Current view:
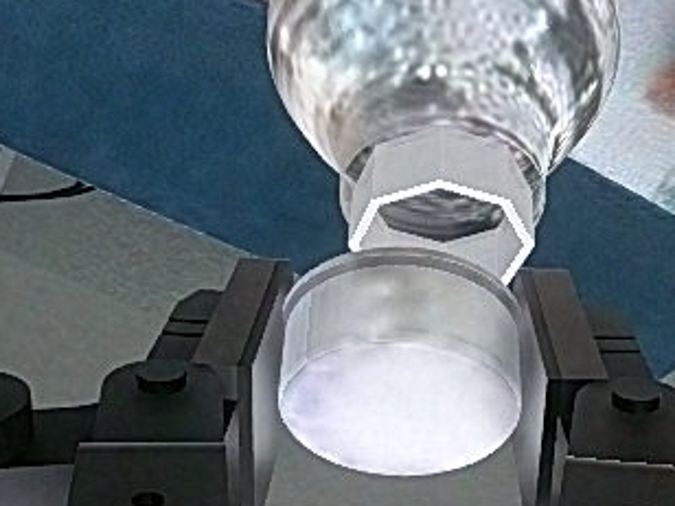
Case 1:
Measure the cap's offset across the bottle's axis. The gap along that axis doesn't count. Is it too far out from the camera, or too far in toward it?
Too far in toward the camera, 0.9 mm.
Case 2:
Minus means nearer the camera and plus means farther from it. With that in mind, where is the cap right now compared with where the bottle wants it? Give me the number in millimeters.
-0.9 mm
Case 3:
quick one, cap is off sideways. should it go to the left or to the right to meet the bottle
to the right
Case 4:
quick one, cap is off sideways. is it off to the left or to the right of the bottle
to the left
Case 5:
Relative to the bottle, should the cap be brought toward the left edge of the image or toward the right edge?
It should be brought toward the right edge.
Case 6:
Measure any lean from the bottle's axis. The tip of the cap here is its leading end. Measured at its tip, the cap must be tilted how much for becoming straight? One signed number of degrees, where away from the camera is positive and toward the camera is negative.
-1.7°
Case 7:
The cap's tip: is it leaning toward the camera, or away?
away
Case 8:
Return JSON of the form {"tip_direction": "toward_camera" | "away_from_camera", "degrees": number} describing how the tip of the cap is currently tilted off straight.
{"tip_direction": "away_from_camera", "degrees": 1.7}
